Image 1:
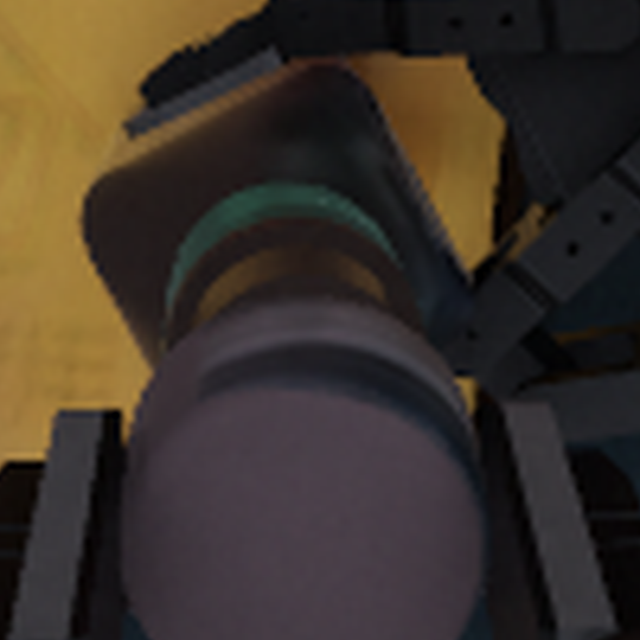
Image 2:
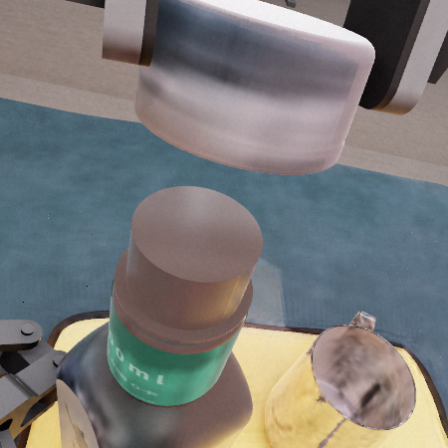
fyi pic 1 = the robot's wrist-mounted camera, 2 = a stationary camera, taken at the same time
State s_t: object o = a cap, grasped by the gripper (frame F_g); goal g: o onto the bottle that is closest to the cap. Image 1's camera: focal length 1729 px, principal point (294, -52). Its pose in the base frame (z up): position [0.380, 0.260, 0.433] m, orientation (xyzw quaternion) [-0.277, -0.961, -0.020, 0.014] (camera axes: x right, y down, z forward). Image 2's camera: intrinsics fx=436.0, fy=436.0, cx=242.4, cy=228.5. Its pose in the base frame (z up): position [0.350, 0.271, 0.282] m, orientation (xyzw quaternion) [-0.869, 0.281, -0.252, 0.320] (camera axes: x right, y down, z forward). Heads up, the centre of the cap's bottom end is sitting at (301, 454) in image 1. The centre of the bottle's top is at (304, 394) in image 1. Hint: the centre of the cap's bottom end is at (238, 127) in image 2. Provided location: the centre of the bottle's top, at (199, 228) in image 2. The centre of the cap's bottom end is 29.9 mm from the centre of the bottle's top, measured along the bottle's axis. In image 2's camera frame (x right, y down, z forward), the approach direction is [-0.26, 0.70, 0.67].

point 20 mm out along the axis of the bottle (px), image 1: (311, 443)
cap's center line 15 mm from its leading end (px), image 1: (304, 527)
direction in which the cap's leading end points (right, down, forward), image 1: [-0.02, -0.23, 0.97]
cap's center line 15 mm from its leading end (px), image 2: (259, 45)
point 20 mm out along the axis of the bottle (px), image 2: (217, 161)
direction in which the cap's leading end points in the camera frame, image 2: [-0.24, 0.82, 0.51]
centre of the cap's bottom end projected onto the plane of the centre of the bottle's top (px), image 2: (207, 235)
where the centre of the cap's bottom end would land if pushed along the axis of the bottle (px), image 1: (292, 380)
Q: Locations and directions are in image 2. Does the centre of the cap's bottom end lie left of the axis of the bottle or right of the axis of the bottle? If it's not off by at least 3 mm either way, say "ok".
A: ok
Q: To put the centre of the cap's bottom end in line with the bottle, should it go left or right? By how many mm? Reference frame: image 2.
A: 2.1 mm left
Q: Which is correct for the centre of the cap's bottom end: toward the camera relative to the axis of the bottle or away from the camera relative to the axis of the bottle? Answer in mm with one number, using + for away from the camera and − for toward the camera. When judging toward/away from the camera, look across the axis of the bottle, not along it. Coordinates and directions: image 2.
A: -1.3
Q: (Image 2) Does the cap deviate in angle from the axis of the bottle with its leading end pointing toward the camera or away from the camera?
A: toward
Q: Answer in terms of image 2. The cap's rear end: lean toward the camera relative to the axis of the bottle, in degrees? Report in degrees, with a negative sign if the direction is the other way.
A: -11.3
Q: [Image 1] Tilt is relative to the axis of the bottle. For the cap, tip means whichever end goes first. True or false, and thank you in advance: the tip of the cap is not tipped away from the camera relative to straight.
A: True
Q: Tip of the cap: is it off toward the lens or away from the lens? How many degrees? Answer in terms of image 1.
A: Toward the lens, 11.2°
